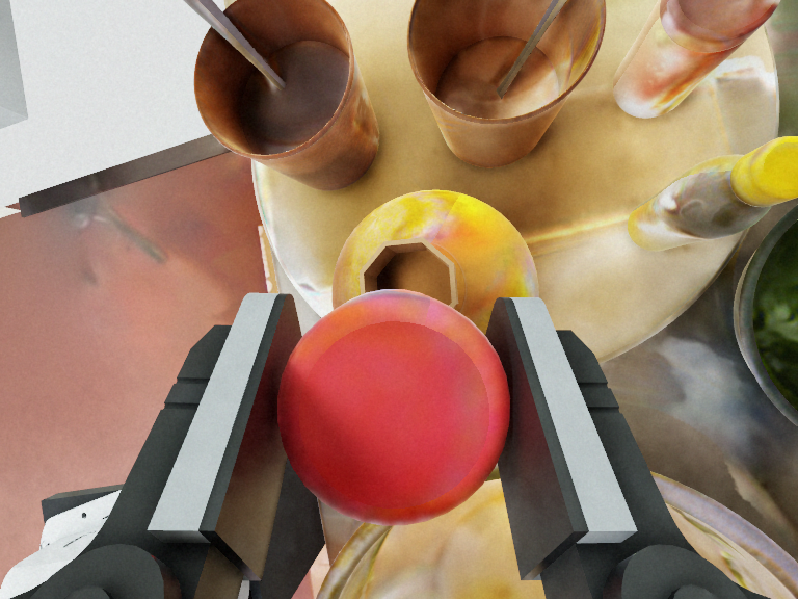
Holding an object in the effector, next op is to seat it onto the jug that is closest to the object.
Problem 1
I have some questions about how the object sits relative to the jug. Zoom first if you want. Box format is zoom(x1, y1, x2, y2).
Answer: zoom(200, 169, 630, 599)
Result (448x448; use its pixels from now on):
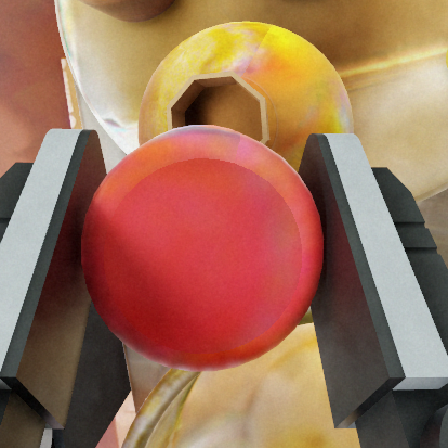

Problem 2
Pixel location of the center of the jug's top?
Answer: (216, 123)

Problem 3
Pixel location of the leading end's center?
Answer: (201, 216)

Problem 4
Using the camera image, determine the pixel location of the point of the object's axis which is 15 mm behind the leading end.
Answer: (203, 241)

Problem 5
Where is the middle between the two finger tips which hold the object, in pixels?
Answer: (202, 192)

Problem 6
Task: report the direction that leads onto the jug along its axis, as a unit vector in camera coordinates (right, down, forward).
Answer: [0.19, 0.01, 0.98]

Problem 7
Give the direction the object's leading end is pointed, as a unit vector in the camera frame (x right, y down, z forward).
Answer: [-0.03, -0.06, 1.00]

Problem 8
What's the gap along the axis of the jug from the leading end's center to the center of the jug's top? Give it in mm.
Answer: Unclear from nearly end-on: probably 27 to 39 mm. A look from the side would settle it.

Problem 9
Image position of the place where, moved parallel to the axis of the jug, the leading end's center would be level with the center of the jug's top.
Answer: (227, 193)

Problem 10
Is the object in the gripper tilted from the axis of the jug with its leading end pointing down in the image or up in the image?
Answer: Up

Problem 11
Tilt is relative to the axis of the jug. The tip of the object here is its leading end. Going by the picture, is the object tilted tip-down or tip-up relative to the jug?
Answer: tip-up

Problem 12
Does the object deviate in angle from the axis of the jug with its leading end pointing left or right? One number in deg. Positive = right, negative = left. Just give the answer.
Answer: -12

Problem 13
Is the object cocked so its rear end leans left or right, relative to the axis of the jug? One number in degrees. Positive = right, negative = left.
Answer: 12

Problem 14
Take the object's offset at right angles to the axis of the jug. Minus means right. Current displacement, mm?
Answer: -3.2 mm

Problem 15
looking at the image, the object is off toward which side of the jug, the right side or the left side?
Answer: the right side

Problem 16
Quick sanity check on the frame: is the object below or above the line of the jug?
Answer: Below
